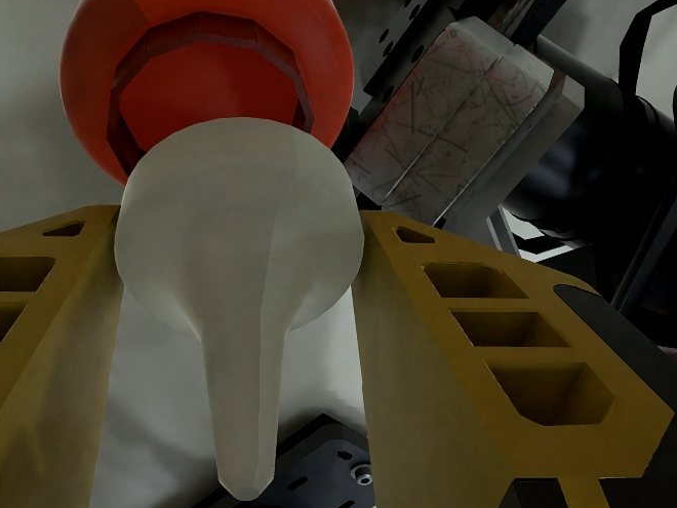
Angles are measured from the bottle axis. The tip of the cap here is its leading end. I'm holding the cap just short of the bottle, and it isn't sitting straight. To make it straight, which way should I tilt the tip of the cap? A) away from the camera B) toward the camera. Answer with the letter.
A

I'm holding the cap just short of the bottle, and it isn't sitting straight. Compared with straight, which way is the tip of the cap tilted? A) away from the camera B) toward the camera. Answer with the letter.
B

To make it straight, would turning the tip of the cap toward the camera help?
No

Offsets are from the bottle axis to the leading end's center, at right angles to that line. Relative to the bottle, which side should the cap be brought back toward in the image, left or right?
Left

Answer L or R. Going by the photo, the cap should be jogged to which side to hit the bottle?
L

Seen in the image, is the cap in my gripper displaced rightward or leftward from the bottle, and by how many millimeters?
Rightward, 4.2 mm

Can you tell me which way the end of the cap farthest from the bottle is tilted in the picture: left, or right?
Left

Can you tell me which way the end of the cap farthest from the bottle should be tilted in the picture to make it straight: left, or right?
Right

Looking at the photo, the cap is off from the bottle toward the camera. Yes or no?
No
